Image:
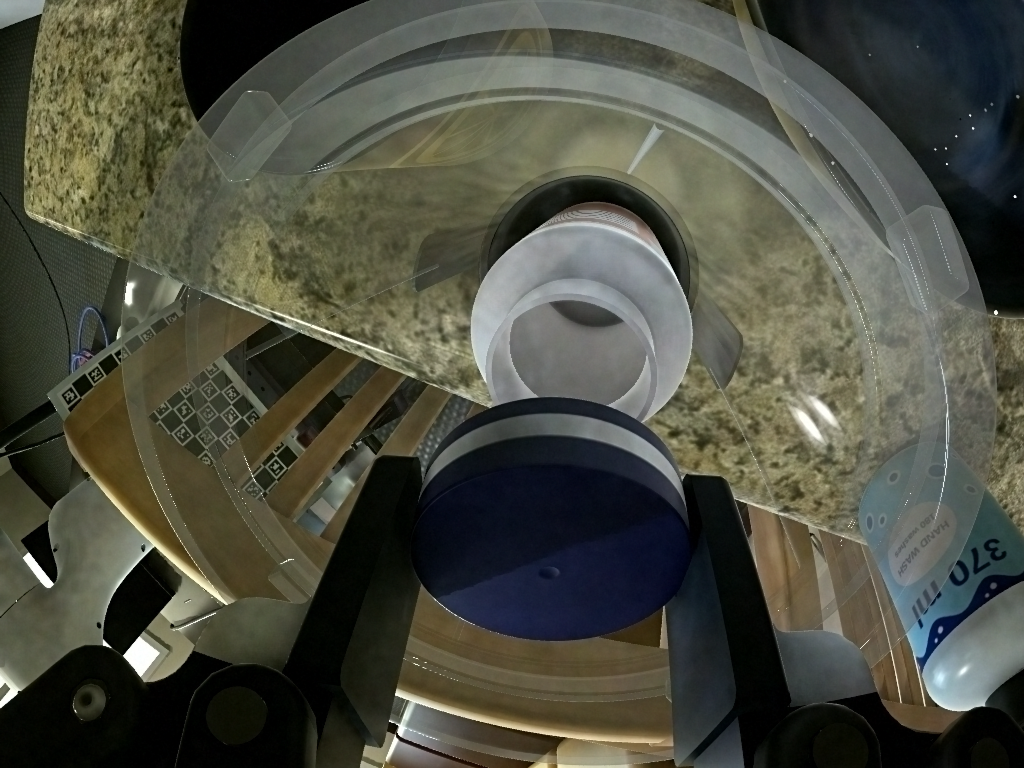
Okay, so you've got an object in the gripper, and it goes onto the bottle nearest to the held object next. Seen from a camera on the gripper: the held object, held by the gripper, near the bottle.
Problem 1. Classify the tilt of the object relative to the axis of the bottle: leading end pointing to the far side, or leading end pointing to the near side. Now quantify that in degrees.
3.7 degrees to the near side

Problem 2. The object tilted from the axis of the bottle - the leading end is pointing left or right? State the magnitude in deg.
7.6 degrees left

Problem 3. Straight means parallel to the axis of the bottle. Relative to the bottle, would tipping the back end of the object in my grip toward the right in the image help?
No

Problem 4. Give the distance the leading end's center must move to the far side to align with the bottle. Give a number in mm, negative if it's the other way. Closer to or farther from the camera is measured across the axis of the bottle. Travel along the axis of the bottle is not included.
-11.6

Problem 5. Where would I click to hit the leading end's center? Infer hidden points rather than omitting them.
(552, 504)

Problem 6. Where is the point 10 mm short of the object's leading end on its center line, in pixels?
(550, 554)

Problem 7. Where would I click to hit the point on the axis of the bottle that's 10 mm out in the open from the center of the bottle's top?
(563, 403)

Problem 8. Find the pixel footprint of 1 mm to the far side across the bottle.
5.0

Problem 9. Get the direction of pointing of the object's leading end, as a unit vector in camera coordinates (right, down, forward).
[0.09, -0.50, 0.86]

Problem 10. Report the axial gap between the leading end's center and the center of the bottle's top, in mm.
21.5

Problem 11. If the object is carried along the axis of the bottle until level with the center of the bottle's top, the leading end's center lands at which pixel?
(568, 434)

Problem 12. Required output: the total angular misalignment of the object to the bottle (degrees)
8.4
